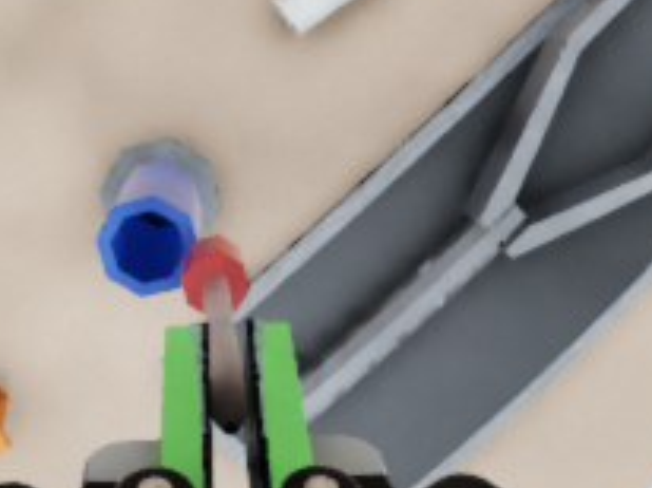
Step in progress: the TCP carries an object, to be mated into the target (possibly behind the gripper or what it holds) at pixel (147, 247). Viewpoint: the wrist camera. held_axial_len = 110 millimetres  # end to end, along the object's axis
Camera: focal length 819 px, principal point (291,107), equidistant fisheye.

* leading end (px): (213,265)
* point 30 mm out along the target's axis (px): (141,274)
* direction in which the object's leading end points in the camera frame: [-0.12, -0.07, 0.99]
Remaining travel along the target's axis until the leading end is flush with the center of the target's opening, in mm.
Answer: Can't tell exactly from nearly end-on: probably 0 to 13 mm. A side view would help.
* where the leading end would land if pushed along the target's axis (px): (213,262)
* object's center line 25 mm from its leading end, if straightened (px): (215,289)
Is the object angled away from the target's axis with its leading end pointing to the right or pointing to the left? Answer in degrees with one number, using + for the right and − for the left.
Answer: 0
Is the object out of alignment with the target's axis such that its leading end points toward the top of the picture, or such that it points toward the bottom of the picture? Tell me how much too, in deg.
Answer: 0°
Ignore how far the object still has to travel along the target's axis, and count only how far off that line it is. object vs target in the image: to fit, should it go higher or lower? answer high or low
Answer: high
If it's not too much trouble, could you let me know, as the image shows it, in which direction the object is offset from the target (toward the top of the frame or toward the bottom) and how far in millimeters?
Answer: Toward the bottom of the frame, 5.0 mm
